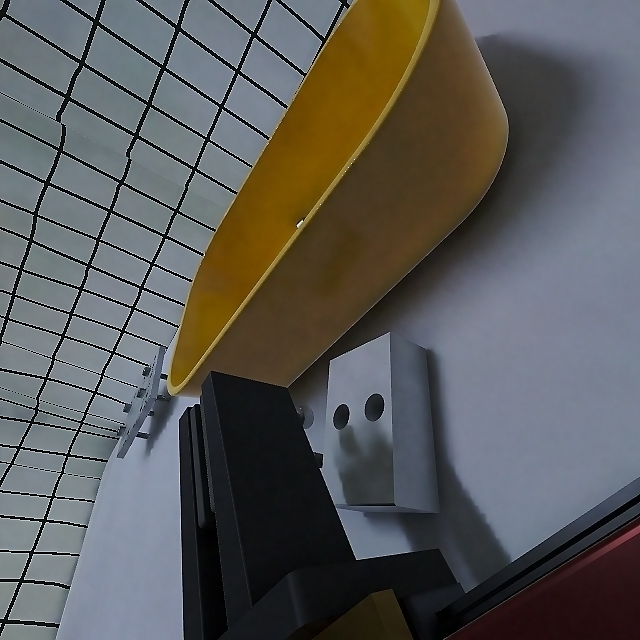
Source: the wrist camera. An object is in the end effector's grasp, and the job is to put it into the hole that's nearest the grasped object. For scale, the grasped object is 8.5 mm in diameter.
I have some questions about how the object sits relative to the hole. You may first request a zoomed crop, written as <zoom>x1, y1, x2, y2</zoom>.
<zoom>280, 380, 380, 480</zoom>
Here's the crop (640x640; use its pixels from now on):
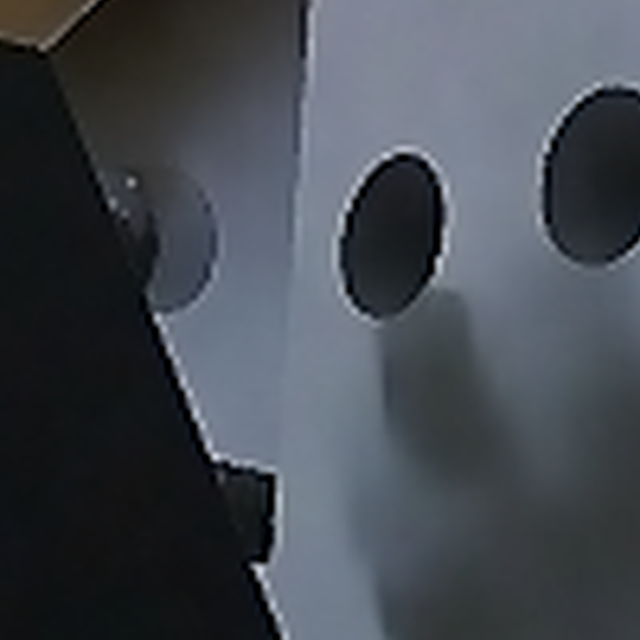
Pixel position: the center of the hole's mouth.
(391, 235)
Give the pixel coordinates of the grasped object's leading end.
(168, 238)
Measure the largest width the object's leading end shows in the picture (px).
149 px
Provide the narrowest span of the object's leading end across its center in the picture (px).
102 px
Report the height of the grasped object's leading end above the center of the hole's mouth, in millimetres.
15.3 mm
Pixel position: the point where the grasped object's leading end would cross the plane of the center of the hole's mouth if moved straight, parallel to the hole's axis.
(368, 295)
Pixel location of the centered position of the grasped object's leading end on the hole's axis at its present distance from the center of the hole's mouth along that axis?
(193, 175)
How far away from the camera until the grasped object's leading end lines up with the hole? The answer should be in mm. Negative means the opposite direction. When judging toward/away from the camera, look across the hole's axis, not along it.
-0.8
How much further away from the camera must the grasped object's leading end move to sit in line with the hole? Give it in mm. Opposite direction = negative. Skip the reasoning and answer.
-0.8
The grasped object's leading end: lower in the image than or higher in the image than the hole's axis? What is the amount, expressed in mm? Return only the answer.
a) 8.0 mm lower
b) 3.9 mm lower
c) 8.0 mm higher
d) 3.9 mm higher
b
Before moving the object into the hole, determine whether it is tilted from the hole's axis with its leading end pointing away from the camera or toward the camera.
away
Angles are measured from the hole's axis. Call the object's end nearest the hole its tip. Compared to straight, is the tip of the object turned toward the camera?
No
